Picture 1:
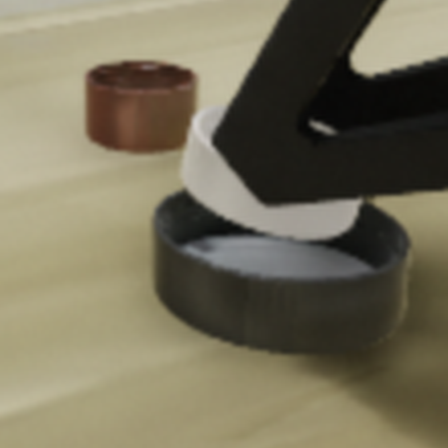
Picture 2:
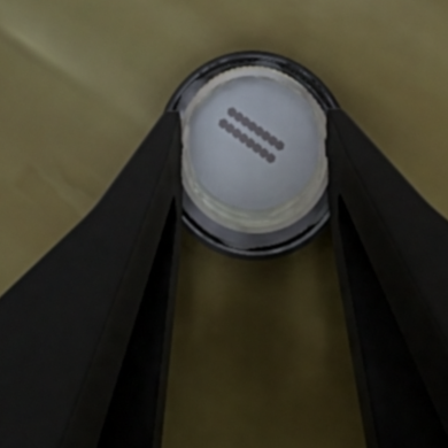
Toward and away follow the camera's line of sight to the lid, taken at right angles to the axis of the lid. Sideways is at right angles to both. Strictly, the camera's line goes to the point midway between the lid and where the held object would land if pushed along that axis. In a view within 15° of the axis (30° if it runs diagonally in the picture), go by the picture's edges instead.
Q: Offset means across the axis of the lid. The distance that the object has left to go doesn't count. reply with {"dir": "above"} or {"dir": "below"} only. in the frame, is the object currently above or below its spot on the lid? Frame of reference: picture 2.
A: {"dir": "above"}

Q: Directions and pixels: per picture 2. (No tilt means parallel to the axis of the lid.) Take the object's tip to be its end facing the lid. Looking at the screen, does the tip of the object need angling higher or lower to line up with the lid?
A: Lower

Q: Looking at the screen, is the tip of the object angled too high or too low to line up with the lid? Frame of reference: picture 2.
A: Too high

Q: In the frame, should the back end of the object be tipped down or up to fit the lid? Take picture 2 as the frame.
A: up
